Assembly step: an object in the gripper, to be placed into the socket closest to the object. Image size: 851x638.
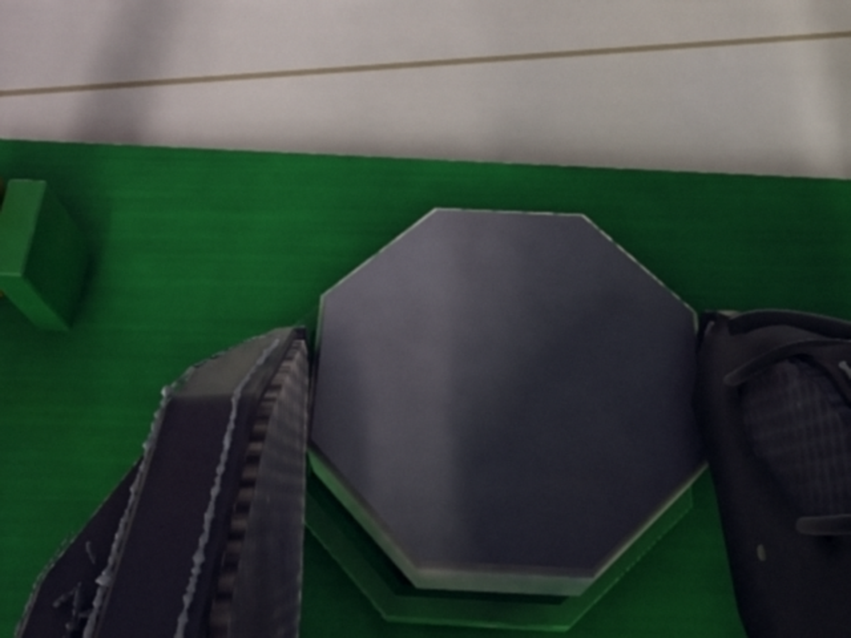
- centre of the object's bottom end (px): (499, 410)
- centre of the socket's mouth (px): (483, 412)
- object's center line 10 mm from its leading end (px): (506, 379)
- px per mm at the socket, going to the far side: 7.2
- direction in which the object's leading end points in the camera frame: [0.00, 0.44, 0.90]
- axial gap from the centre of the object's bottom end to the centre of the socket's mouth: 8.8 mm
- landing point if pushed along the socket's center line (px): (495, 431)
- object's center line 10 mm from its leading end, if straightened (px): (506, 383)

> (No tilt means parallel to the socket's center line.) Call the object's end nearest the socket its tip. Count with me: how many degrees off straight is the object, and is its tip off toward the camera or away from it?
3 degrees, toward the camera.

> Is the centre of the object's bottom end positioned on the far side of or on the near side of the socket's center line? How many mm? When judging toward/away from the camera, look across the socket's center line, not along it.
2.3 mm to the near side

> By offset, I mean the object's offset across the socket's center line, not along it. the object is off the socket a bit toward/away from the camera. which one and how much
toward, 2.3 mm
